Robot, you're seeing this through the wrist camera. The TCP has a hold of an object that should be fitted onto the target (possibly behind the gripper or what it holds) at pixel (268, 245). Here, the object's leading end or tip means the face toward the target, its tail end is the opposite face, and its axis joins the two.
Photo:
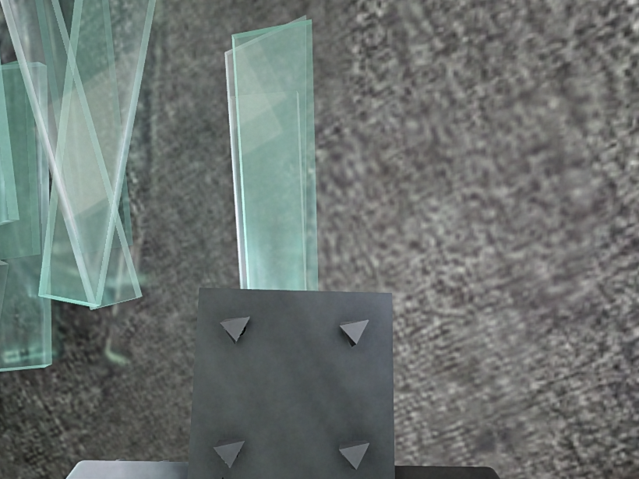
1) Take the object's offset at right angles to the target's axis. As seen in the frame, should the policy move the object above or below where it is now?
Below
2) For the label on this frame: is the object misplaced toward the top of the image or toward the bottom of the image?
Top
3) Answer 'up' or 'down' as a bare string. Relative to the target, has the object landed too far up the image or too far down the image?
up
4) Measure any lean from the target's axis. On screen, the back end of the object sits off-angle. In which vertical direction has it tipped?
Up
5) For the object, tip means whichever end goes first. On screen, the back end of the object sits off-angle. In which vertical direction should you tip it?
Down
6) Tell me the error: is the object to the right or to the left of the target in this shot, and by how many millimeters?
To the right, 7.6 millimeters
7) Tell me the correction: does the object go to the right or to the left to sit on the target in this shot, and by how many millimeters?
To the left, 7.6 millimeters
